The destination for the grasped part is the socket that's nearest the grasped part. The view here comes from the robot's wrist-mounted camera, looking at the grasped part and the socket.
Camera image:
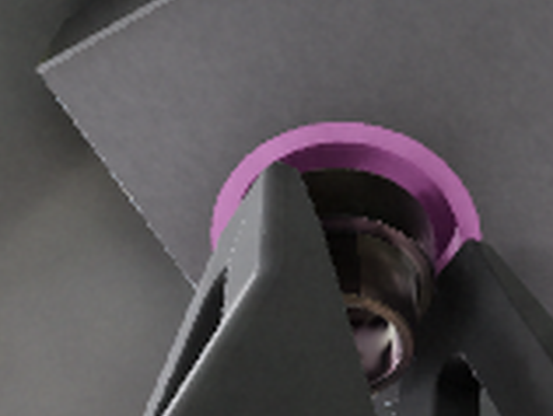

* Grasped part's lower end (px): [335, 241]
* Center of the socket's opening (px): [344, 244]
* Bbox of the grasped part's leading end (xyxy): [237, 165, 433, 310]
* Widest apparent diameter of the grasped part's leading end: 196 px
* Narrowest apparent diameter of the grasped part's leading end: 145 px
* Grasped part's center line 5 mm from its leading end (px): [336, 268]
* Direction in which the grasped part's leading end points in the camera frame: [0.01, -0.69, 0.72]
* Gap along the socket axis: 6.2 mm
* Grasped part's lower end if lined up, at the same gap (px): [341, 268]
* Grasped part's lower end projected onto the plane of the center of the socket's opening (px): [339, 217]

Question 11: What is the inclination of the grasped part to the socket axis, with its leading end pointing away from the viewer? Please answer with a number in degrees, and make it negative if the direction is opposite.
-11

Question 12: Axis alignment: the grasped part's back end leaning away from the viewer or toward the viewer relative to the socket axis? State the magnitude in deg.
11° away

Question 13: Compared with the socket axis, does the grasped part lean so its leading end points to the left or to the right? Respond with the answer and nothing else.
Left

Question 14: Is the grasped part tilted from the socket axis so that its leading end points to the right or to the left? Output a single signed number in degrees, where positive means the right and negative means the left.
-7

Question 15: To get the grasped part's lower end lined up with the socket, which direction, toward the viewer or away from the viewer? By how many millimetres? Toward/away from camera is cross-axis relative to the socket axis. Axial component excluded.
3.9 mm away

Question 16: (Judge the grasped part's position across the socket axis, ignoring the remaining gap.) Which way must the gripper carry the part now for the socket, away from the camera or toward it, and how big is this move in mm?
Away from the camera, 3.9 mm.
